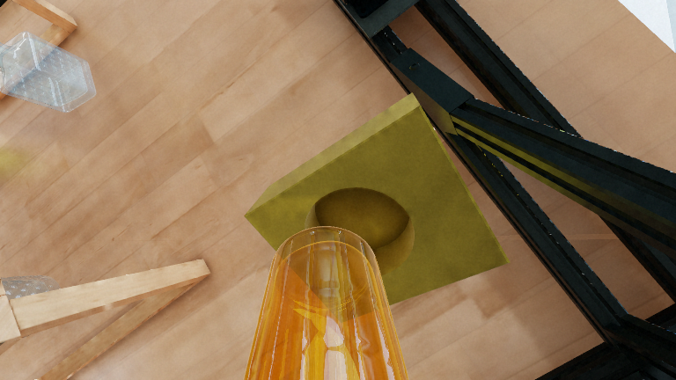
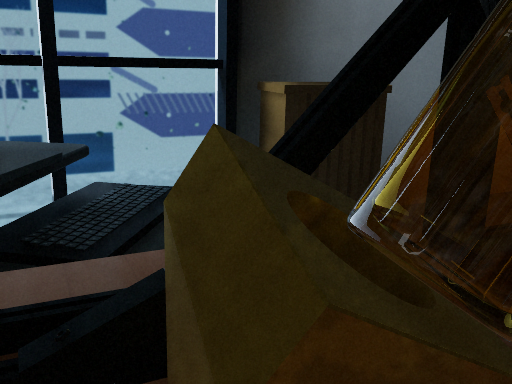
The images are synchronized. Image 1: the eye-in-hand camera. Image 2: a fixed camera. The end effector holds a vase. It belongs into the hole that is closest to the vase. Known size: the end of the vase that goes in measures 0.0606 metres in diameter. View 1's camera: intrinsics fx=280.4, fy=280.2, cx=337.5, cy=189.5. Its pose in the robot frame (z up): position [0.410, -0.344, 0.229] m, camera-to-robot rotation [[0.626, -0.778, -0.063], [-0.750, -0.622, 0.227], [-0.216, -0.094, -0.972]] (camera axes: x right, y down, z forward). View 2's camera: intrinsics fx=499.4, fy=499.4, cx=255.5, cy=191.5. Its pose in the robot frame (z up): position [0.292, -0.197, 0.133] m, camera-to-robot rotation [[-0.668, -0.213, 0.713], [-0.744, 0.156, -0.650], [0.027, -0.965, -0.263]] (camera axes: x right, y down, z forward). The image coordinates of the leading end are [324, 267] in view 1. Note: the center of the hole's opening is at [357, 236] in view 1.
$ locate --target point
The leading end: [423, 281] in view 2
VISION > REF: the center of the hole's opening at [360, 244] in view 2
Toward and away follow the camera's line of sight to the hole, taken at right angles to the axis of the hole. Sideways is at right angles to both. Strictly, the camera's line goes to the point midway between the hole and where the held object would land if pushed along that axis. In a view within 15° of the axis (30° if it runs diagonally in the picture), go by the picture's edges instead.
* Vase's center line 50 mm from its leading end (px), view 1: [326, 348]
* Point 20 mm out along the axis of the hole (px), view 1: [354, 260]
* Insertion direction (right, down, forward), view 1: [0.14, -0.45, 0.88]
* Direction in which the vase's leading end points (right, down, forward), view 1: [-0.06, -0.44, 0.90]
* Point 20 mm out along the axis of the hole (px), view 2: [396, 198]
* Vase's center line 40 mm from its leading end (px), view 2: [503, 173]
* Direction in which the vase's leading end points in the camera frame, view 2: [-0.57, 0.82, 0.06]
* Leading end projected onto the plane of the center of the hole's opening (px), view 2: [410, 297]
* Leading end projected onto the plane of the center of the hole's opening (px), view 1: [326, 259]
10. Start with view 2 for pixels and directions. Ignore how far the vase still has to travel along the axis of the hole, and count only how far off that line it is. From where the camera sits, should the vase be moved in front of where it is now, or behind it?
behind
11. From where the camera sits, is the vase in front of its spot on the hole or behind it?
in front
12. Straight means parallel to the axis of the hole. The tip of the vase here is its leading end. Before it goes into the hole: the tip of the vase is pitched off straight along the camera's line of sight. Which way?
Toward the lens
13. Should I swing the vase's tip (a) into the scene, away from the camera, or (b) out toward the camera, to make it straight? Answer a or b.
a
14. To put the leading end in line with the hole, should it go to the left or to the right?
Left
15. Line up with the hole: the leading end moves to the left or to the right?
Left
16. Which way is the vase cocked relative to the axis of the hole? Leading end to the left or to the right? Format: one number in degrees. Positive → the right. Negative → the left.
3.1
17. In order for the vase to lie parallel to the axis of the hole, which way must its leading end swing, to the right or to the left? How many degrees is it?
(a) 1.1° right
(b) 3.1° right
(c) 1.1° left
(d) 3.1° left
d
